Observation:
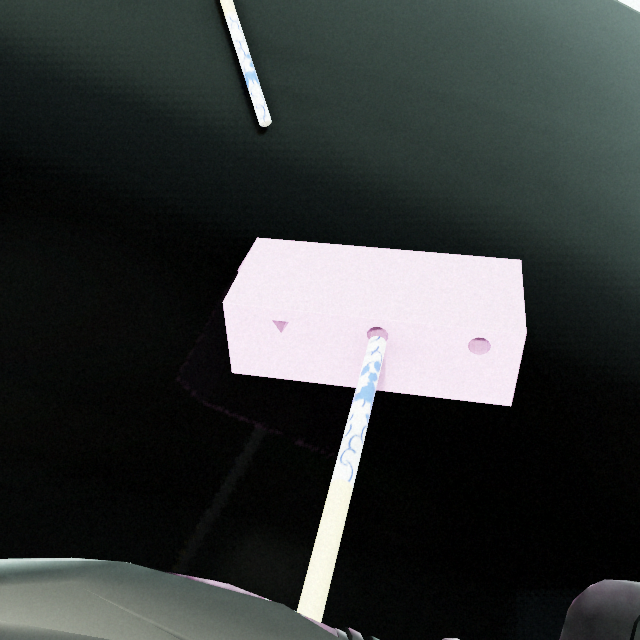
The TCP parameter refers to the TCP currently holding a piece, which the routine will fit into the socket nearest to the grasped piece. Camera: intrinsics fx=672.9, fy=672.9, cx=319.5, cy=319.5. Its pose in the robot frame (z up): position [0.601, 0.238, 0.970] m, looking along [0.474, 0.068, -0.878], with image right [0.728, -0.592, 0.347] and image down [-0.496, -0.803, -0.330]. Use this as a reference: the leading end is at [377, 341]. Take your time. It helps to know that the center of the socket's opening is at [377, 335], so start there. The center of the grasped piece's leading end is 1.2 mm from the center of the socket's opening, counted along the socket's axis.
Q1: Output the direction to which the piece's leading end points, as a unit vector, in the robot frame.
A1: [0.82, 0.40, -0.41]

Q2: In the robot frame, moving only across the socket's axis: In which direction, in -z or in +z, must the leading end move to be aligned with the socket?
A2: +z

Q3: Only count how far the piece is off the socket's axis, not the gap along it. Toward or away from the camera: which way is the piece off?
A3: Away from the camera

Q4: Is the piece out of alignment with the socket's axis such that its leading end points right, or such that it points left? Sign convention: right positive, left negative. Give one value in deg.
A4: 2

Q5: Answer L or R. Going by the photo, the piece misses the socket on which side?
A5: R

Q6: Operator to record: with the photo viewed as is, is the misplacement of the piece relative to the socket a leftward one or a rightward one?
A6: Rightward

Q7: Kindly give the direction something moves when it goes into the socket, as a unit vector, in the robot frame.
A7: [0.81, 0.42, -0.42]

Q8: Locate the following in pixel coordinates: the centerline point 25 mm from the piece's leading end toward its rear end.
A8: [367, 382]

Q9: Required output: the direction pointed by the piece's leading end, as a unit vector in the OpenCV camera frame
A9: [0.22, -0.59, 0.78]

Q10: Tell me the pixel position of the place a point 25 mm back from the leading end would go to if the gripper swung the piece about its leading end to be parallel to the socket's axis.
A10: [369, 382]
